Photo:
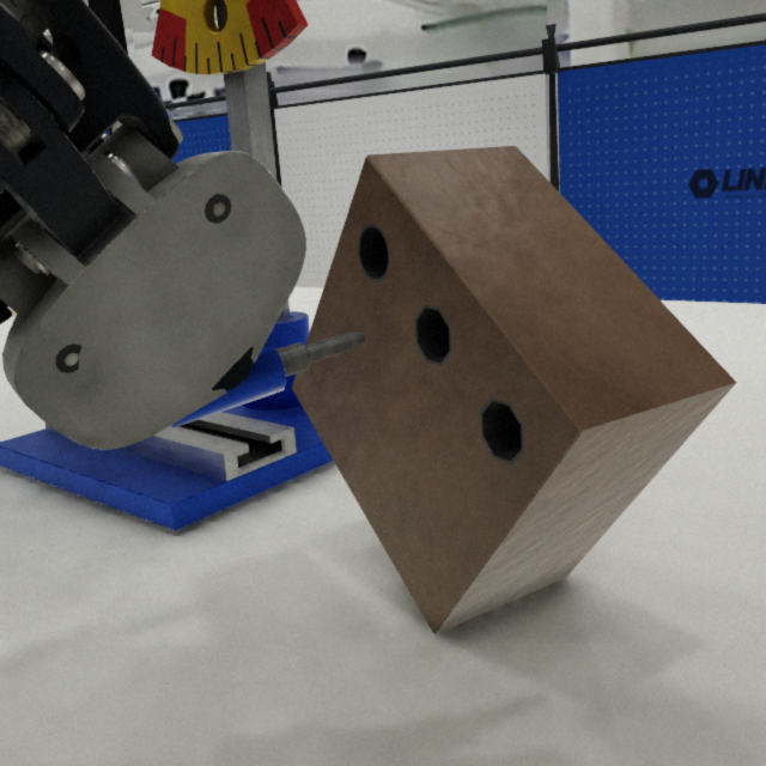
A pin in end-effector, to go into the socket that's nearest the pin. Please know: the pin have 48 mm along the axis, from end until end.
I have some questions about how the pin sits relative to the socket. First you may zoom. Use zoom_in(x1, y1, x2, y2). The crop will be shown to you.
zoom_in(200, 160, 520, 480)
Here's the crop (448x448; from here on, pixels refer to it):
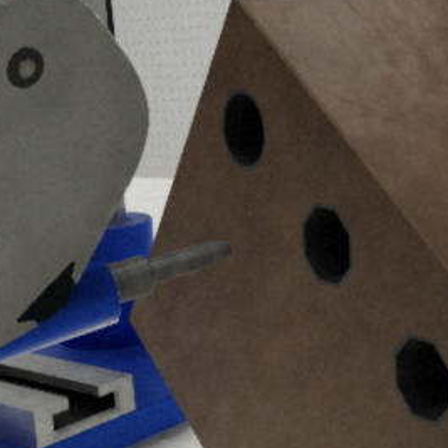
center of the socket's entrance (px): (326, 245)
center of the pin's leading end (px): (228, 247)
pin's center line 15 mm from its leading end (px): (146, 273)
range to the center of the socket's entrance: 20.0 cm
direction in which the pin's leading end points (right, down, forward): [0.87, -0.31, 0.40]
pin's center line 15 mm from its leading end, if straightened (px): (148, 262)
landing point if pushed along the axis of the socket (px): (298, 233)
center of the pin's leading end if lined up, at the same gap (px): (255, 260)

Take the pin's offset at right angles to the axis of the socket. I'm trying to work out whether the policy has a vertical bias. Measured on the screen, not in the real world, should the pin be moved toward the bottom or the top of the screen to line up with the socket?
Bottom

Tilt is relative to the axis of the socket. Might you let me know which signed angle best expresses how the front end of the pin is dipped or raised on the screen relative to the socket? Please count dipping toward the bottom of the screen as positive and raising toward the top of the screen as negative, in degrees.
-6°

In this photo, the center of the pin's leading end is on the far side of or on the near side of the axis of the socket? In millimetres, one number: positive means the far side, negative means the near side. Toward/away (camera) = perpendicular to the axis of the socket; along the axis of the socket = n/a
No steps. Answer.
7.6

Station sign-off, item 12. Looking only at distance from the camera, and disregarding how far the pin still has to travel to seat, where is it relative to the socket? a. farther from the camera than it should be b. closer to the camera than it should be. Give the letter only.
a

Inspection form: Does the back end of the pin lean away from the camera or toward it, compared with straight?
The back end leans 8° away from the camera.

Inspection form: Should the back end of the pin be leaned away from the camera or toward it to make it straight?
The back end should be leaned 8° toward the camera.
